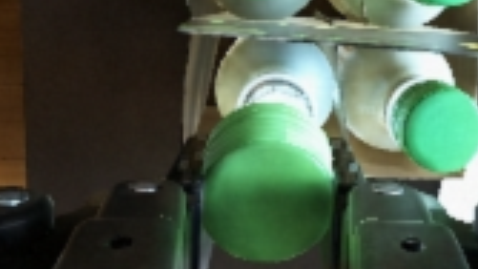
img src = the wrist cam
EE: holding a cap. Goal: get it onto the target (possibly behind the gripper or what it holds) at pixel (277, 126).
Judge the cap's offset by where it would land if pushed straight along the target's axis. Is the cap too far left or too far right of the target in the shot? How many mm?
Left, 3 mm

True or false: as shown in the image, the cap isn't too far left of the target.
False

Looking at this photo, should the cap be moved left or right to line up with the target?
It should be moved right.

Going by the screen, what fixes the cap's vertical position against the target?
Bring it lower

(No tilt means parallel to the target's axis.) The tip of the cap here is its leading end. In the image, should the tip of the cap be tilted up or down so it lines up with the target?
down

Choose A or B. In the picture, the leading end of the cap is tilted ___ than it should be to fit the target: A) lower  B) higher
B
